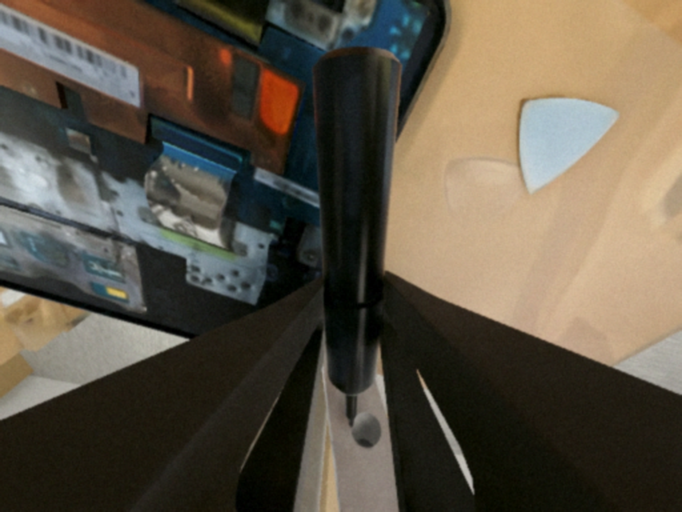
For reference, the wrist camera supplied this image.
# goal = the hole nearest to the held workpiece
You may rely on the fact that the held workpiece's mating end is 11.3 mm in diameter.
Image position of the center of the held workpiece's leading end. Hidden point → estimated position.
(351, 426)
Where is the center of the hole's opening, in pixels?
(366, 429)
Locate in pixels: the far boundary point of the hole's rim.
(366, 412)
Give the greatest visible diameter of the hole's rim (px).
36
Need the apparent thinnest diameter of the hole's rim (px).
30
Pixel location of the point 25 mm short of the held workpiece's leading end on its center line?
(351, 391)
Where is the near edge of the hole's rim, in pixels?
(365, 447)
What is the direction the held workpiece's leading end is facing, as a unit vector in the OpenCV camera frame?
[0.01, 0.90, 0.44]
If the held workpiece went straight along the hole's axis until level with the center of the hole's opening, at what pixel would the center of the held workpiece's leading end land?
(350, 428)
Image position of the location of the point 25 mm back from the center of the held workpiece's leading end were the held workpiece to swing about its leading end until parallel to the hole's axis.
(351, 398)
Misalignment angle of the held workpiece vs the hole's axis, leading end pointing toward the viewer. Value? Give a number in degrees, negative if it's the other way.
7
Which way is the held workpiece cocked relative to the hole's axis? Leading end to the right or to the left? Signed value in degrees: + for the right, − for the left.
1
